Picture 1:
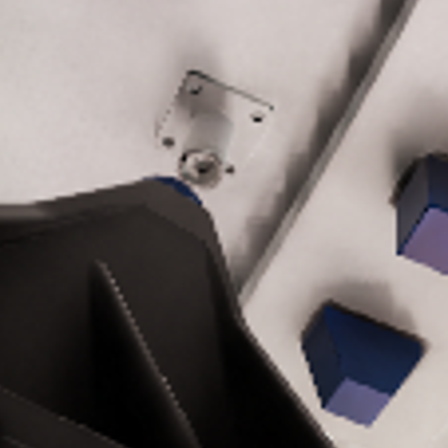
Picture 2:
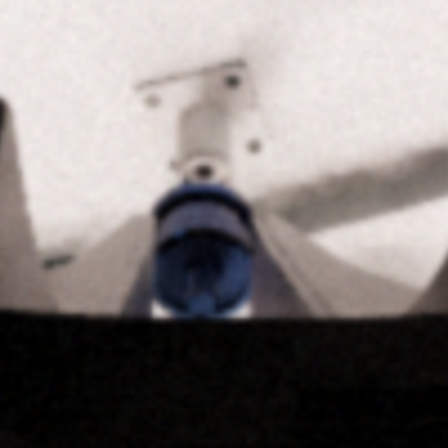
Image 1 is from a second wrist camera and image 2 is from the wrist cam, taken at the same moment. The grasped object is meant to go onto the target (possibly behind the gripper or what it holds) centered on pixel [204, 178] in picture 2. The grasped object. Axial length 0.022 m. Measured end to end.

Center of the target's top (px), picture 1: [200, 171]
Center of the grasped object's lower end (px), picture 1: [164, 215]
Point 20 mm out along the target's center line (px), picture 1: [182, 233]
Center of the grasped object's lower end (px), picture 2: [201, 229]
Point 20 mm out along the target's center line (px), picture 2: [206, 260]
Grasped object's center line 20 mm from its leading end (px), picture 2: [203, 296]
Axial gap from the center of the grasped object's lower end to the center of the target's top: 17.8 mm
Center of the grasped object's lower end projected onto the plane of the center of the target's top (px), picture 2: [200, 157]
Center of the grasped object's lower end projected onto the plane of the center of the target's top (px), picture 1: [181, 160]
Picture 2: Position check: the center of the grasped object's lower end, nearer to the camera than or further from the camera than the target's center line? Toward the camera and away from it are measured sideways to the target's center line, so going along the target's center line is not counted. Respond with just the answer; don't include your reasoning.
Nearer
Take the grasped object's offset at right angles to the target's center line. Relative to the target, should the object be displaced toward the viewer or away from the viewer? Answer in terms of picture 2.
Away from the viewer
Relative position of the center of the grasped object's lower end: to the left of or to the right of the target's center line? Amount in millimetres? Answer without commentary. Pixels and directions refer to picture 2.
Left, 0.6 mm
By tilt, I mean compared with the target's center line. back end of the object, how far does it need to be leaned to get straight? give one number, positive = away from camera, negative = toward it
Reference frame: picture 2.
+12°
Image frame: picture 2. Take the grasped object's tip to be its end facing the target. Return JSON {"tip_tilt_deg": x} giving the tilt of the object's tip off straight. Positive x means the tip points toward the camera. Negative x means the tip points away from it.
{"tip_tilt_deg": -12}
